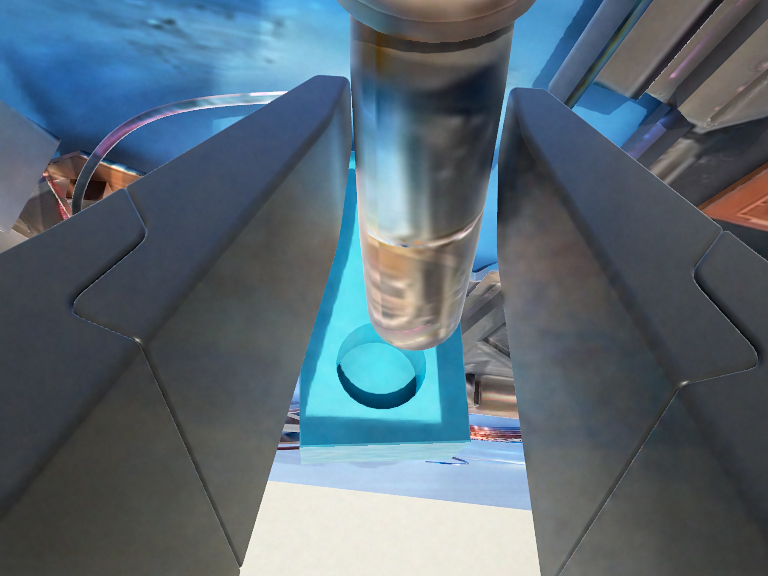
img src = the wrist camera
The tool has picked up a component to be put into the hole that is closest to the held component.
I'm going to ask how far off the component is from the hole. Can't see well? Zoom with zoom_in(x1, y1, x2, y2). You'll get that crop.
zoom_in(150, 130, 580, 560)
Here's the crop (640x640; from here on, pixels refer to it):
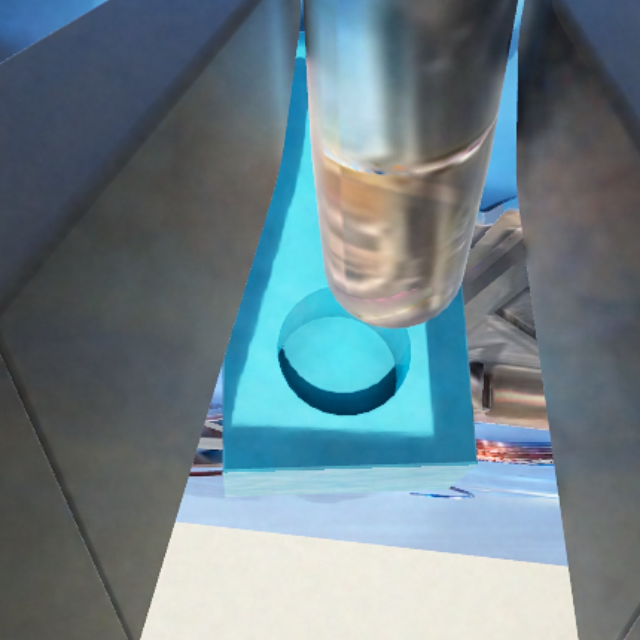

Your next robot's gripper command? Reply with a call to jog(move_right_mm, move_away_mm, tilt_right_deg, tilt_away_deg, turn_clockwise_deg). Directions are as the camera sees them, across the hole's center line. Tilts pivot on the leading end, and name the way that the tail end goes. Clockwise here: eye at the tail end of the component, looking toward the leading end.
jog(-2.5, -3.4, 7, -1, 0)

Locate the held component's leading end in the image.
(393, 267)

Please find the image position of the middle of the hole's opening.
(344, 349)

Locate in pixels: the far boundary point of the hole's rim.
(366, 289)

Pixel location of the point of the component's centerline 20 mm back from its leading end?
(398, 193)

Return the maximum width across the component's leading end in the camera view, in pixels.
139

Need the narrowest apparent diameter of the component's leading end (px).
127

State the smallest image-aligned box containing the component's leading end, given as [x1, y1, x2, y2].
[324, 204, 463, 332]

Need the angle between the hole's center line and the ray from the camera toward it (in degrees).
16

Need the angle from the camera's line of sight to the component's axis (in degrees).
23

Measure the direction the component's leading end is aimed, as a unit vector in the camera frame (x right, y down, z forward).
[0.01, 0.42, 0.91]

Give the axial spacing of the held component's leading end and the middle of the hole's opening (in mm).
29.9

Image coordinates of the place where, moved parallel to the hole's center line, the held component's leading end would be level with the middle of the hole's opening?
(367, 333)

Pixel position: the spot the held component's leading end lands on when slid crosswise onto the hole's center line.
(365, 284)
